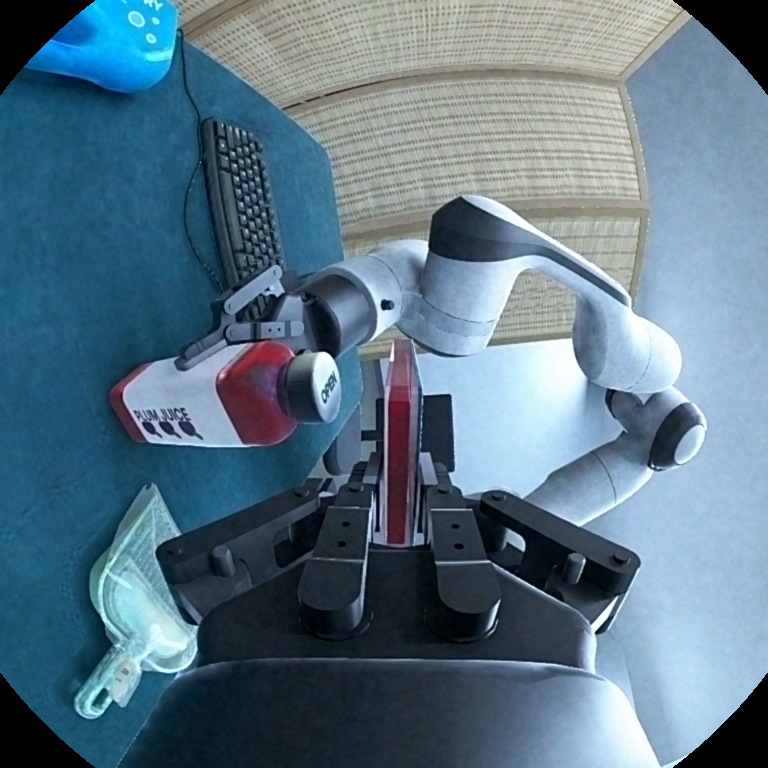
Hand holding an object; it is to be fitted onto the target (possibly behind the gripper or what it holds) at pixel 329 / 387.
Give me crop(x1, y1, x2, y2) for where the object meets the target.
crop(200, 200, 590, 590)
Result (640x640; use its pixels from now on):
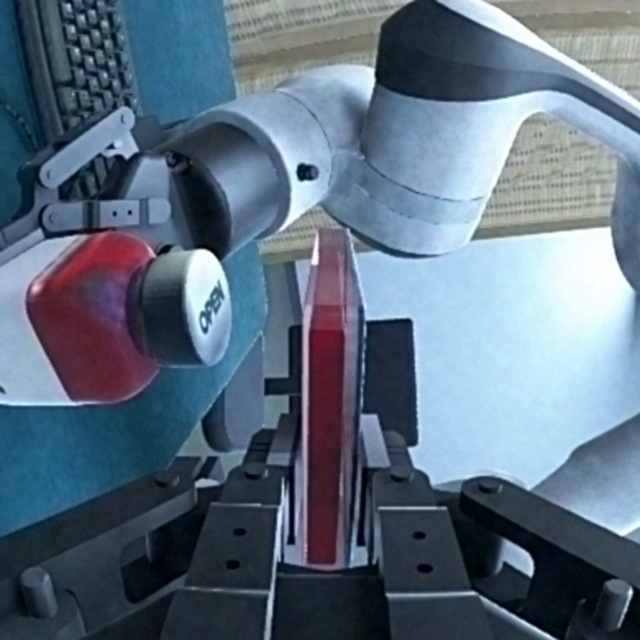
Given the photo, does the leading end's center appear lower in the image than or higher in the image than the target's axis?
lower
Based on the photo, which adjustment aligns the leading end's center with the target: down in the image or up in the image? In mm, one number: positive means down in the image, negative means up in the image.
-25.9
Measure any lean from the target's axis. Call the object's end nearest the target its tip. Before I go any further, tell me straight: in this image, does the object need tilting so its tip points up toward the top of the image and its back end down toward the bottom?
No
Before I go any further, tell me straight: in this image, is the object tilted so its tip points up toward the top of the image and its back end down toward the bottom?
Yes
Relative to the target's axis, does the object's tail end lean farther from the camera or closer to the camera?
farther
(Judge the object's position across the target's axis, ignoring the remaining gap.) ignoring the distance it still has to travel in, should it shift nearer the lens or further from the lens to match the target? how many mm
nearer the lens, 3.6 mm
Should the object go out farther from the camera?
No
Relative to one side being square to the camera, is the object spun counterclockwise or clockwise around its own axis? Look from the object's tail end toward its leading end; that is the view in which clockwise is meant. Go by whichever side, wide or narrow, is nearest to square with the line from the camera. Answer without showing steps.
counterclockwise
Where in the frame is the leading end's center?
(311, 374)
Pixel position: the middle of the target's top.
(212, 307)
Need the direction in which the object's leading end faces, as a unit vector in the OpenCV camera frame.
[-1.00, -0.02, 0.05]
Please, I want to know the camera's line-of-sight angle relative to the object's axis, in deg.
88
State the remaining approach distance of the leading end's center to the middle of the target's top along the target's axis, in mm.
34.9 mm
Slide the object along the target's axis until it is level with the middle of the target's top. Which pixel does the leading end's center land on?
(219, 377)
